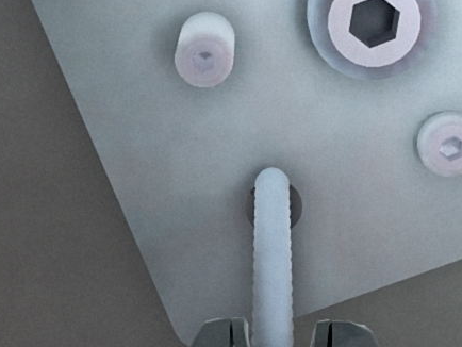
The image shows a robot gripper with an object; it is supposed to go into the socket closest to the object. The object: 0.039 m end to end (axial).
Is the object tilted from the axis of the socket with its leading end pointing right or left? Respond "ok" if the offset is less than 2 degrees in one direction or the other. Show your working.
Leading end at (272, 180)
20 mm back along its center line: (272, 289)
If it were straight, that would be at (274, 257)
The difference has a component of 3.6 px left
At about 11.49 px/mm, that's 3.6 / 11.49 = 0.3 mm
Its tail end leans asin(0.3 / 20) = 1° that way, so its leading end points right
=> ok

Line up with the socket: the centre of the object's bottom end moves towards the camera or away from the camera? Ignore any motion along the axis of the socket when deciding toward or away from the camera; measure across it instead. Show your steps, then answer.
Leading end at (272, 180), socket at (273, 207)
Gap along the axis ≈ 1.5 mm
Pushed straight in, it lands at (271, 175)
Its miss has a component of 32.1 px towards the camera
Scale that way ≈ 9.2 px/mm
Offset = 32.1 / 9.2 = 3.5 mm
=> away

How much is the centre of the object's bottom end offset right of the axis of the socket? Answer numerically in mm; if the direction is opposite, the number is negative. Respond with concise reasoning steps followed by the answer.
Leading end at (272, 180), socket at (273, 207)
Gap along the axis ≈ 1.5 mm
Pushed straight in, it lands at (271, 175)
Its miss has a component of 0.6 px left
Scale that way ≈ 9.69 px/mm
Offset = 0.6 / 9.69 = 0.1 mm
=> -0.1

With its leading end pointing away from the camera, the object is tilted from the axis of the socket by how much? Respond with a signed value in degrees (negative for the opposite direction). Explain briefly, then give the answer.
If it were straight, the object would be seen about 19° from end-on
It's seen about 28° from end-on
Its tail end leans 28 - 19 = 9° away from the camera, so its leading end points towards the camera
=> -9
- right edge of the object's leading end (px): (289, 179)
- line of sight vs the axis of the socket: 21 degrees
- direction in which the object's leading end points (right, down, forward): [-0.03, -0.35, 0.94]
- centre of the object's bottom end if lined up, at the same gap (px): (273, 212)
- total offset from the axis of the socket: 3.5 mm
